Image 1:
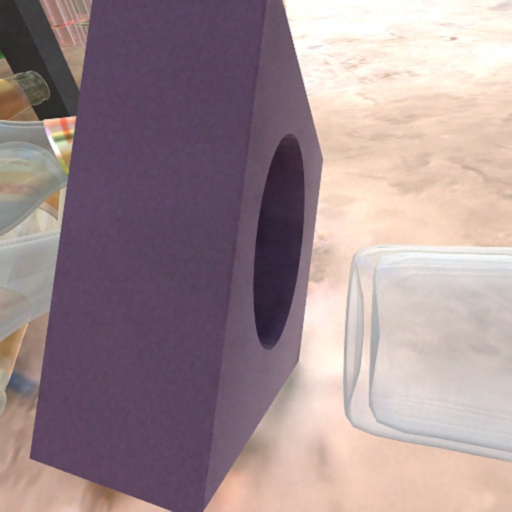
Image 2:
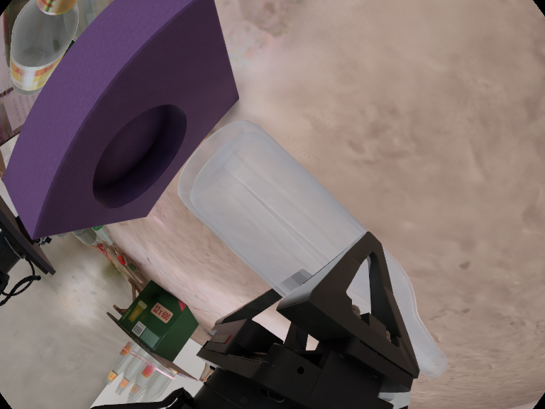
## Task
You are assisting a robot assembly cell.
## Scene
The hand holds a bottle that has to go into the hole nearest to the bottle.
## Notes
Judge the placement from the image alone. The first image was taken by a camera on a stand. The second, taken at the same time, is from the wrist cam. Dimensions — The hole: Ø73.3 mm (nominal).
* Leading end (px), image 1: [351, 331]
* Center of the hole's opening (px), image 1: [285, 244]
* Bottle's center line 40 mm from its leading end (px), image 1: [465, 344]
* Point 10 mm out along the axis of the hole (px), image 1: [314, 246]
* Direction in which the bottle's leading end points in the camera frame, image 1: [-0.94, -0.03, 0.35]
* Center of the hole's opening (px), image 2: [143, 159]
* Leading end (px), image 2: [214, 157]
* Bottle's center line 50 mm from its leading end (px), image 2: [268, 209]
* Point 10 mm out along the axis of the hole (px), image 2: [154, 169]
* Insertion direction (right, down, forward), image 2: [-0.77, -0.63, -0.05]
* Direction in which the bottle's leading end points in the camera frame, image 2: [-0.72, -0.69, 0.02]
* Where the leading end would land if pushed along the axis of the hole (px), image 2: [187, 135]
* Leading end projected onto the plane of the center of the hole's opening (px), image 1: [288, 320]
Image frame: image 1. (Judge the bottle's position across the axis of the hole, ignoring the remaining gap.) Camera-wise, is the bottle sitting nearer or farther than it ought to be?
farther
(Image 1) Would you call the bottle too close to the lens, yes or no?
No
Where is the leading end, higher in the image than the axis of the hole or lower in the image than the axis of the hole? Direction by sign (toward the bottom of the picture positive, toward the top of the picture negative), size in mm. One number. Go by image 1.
29.2
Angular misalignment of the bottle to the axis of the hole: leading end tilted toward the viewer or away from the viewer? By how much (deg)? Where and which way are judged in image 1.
Away, 4.6°
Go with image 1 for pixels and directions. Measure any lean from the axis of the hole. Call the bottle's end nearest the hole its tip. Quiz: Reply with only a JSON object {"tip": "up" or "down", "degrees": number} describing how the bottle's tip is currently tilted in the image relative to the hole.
{"tip": "down", "degrees": 3.9}
